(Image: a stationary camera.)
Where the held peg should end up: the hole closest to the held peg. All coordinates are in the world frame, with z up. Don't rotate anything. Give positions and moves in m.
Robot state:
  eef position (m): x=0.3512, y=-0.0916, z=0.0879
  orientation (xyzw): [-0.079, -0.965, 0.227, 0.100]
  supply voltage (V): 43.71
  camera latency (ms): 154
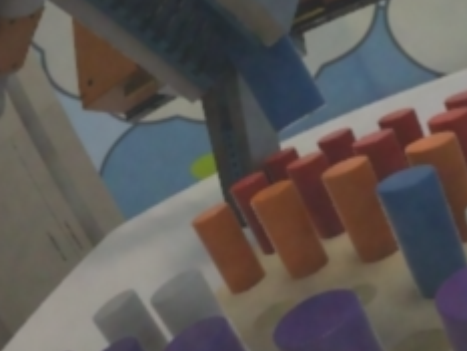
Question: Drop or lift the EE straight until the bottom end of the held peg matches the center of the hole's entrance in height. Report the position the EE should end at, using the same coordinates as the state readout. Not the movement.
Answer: x=0.3512, y=-0.0916, z=0.0394

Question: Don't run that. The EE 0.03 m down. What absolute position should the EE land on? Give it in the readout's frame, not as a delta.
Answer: x=0.3512, y=-0.0916, z=0.0579
